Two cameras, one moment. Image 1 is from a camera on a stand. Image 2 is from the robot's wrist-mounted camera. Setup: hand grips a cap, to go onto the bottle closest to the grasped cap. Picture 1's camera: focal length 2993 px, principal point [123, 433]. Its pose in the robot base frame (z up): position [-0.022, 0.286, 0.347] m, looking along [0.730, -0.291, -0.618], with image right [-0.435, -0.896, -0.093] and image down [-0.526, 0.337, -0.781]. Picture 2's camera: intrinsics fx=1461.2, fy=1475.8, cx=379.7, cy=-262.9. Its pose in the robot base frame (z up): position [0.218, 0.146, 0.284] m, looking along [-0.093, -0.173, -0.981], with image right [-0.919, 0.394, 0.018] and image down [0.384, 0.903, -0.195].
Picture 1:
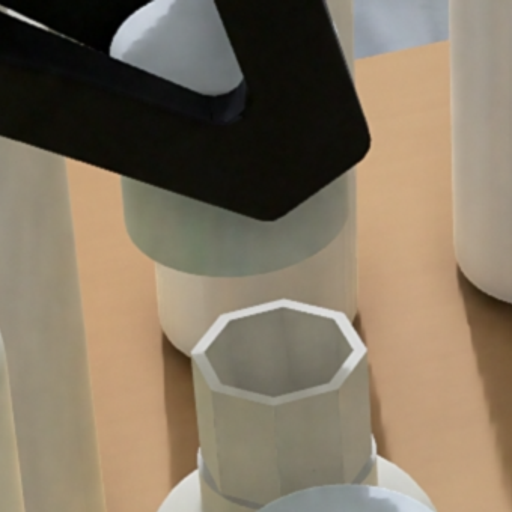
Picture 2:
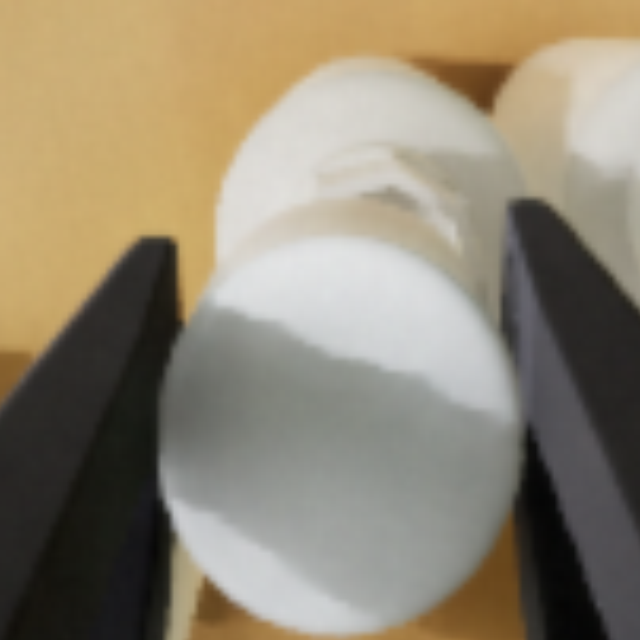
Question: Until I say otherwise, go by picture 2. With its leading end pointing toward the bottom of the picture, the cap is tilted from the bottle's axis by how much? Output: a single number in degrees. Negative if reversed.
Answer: +0.2
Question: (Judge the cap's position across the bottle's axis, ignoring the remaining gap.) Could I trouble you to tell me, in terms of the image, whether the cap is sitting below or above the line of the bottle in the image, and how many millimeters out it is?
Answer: Below, 3.3 mm
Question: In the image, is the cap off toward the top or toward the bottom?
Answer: Bottom
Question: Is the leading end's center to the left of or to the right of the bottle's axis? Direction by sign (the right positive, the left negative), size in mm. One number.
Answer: -3.3
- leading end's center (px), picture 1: [237, 214]
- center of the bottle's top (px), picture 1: [278, 351]
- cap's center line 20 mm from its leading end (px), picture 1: [224, 59]
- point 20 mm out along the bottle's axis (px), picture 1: [267, 206]
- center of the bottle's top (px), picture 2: [381, 280]
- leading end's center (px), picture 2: [344, 359]
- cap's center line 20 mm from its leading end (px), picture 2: [340, 423]
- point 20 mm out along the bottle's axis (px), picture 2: [385, 322]
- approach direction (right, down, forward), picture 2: [-0.02, 0.20, 0.98]
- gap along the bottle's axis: 17.1 mm
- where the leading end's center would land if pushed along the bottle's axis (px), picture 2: [345, 318]
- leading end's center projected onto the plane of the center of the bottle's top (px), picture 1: [247, 337]
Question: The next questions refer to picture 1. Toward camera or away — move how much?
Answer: 3.2 mm toward the camera.
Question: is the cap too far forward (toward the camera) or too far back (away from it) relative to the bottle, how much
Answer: too far back, 3.2 mm
